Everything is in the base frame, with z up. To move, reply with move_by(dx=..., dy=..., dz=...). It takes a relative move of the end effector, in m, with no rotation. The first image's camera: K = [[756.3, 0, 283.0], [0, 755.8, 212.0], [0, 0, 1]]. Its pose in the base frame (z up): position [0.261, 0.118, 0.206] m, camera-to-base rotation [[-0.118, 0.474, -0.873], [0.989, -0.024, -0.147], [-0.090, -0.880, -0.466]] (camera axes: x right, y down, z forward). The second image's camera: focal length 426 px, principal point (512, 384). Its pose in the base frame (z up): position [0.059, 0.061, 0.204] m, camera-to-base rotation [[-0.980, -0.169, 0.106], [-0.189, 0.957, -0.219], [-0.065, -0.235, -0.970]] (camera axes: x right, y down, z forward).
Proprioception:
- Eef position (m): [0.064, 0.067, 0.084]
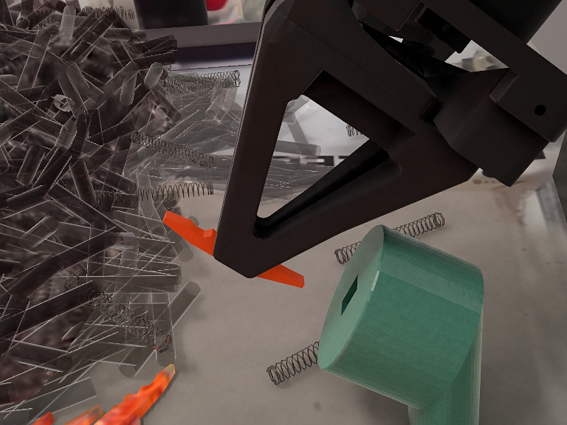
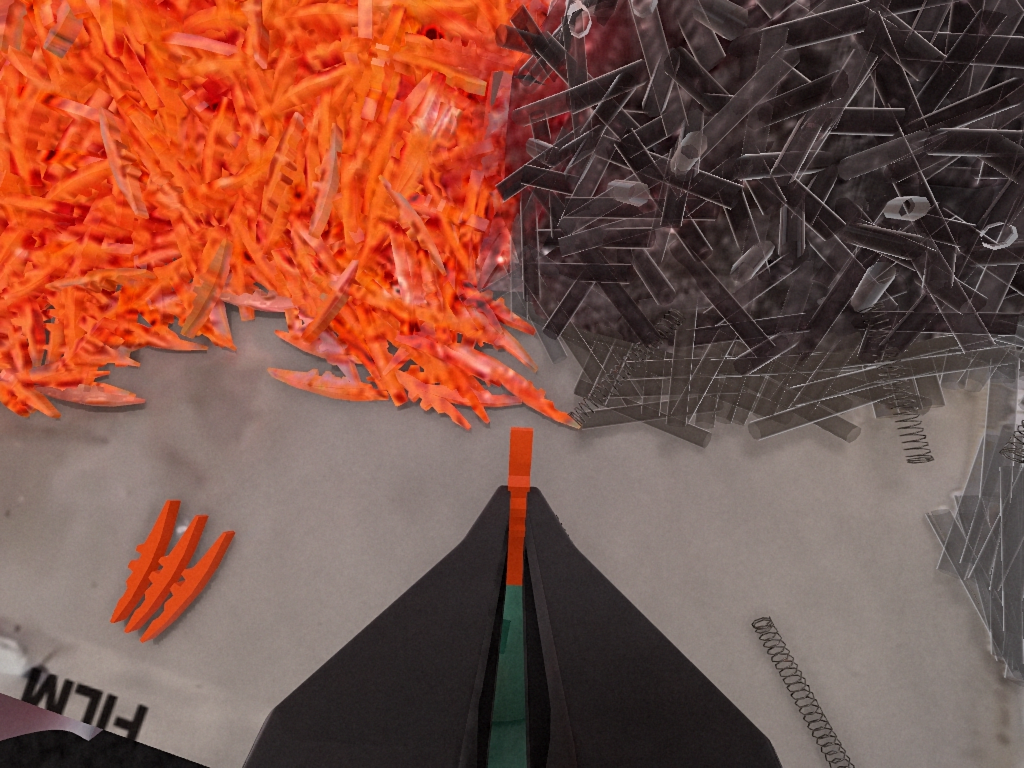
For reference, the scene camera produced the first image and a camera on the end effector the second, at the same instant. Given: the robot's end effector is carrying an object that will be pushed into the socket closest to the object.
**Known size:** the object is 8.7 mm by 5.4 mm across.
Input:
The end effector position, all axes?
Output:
[0.064, 0.067, 0.084]
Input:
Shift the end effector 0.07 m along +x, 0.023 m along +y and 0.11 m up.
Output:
move_by(dx=0.070, dy=0.023, dz=0.110)
